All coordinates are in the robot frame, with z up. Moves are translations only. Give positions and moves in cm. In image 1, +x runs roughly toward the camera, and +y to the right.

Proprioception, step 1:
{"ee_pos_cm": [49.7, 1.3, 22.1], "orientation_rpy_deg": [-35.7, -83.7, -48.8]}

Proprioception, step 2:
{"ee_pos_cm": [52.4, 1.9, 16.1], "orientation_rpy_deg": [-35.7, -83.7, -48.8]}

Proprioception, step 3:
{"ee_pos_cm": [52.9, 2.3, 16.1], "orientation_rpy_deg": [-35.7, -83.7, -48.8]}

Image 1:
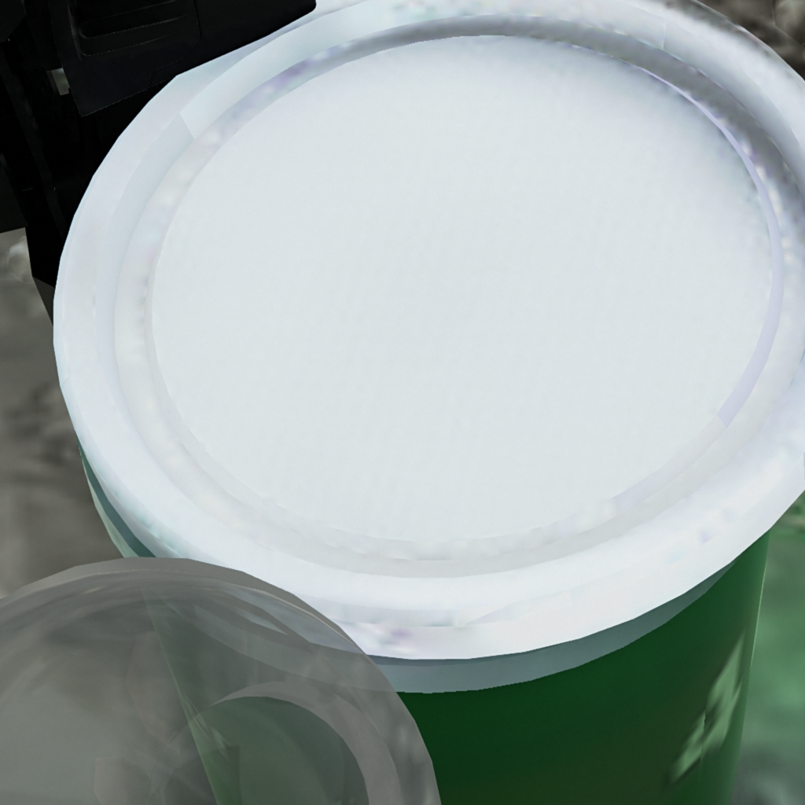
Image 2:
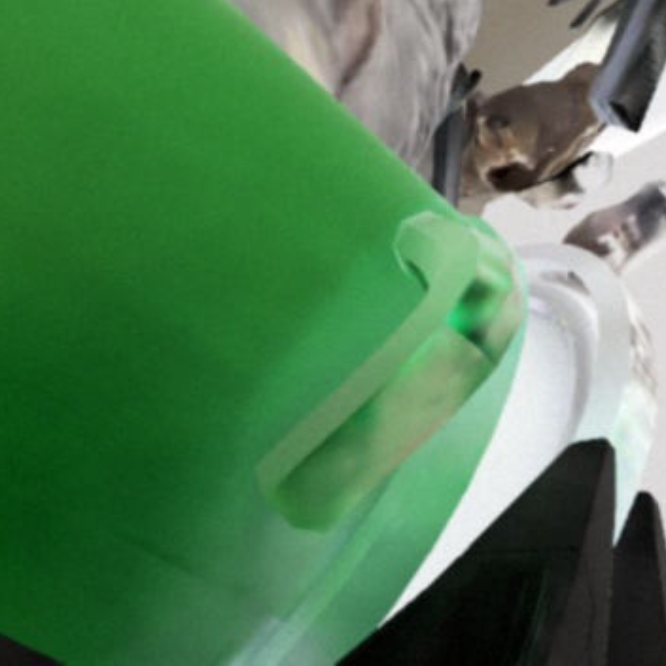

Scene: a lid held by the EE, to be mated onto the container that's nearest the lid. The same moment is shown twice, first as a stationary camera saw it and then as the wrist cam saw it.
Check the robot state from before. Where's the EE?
[52.9, 2.3, 16.1]
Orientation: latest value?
[-35.7, -83.7, -48.8]
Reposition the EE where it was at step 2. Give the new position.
[52.4, 1.9, 16.1]
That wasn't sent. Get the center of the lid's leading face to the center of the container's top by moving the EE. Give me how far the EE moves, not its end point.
[0.7, -0.9, -1.4]
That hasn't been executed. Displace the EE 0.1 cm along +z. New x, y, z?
[52.9, 2.3, 16.2]
